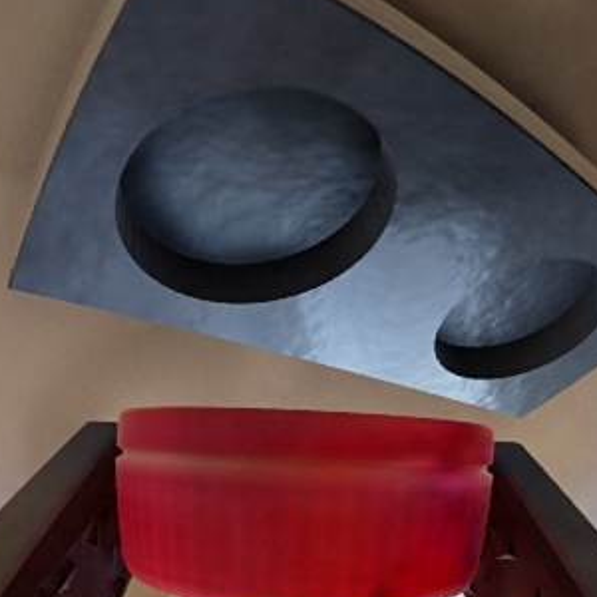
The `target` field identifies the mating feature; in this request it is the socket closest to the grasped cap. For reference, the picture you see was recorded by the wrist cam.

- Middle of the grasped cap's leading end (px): (306, 421)
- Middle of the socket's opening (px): (258, 210)
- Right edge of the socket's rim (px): (397, 187)
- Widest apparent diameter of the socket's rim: 285 px
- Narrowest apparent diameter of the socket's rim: 215 px
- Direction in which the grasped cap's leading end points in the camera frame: [0.05, -1.00, 0.03]
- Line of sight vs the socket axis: 40.2°
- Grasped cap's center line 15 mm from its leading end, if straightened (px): (332, 549)
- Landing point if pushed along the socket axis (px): (262, 198)

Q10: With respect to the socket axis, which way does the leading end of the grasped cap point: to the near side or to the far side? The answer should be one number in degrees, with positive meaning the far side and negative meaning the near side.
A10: -26.5

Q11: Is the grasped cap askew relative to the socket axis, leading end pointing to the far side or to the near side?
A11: Near side

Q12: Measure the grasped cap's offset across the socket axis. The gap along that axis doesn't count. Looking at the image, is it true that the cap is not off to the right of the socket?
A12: No

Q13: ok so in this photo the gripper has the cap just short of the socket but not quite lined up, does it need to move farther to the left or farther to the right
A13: farther to the left

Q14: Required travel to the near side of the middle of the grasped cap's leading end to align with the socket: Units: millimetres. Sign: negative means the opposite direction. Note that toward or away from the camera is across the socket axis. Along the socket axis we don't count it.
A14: -2.1

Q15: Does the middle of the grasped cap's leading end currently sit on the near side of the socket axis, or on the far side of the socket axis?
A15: Near side

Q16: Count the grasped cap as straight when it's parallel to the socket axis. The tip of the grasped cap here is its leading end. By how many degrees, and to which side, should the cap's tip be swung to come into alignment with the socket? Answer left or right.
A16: 13.9 degrees, left

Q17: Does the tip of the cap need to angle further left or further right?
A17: Further left
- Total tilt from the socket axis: 29.7°
